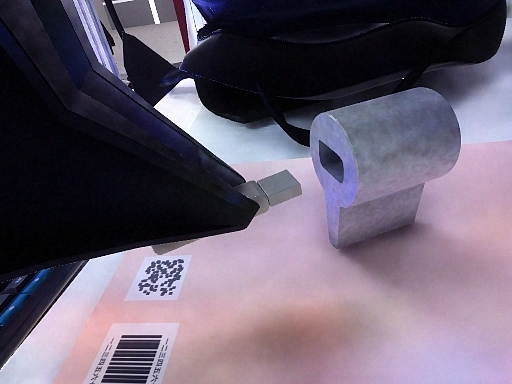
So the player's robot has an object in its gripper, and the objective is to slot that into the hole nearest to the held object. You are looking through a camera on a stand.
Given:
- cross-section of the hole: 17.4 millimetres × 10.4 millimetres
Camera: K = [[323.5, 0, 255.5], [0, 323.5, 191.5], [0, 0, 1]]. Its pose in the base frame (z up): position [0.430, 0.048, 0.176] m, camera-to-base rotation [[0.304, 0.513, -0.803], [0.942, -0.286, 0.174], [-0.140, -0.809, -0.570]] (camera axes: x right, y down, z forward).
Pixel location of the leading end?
(294,181)
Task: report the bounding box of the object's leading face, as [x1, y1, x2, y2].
[286, 168, 303, 194]
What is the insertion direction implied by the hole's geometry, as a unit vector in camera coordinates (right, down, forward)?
[0.94, -0.29, 0.17]
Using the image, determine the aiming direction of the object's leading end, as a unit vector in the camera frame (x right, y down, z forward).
[0.92, -0.37, 0.14]
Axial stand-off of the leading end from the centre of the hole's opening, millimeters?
13.4 mm
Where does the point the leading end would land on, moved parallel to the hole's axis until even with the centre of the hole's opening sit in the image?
(329,170)
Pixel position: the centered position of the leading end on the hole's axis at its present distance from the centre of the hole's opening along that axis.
(294,172)
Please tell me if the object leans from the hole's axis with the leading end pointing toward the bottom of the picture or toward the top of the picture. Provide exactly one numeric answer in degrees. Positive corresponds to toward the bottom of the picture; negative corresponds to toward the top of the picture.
-5
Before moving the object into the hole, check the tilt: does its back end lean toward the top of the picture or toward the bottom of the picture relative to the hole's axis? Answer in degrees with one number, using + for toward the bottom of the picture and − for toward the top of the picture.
5
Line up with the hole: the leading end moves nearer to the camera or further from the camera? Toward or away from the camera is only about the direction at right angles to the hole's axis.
Nearer
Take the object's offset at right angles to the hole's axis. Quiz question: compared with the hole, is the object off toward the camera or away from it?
Away from it
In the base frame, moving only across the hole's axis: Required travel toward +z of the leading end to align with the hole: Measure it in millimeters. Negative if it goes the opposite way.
4.1
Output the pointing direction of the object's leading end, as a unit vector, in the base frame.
[-0.02, 1.00, 0.09]
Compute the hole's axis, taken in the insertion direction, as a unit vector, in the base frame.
[0.00, 1.00, 0.00]
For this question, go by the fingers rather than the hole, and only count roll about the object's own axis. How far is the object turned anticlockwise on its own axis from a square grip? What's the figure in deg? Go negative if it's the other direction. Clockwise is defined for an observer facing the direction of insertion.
-1
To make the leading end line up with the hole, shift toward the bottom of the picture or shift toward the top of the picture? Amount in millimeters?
2.9 mm up
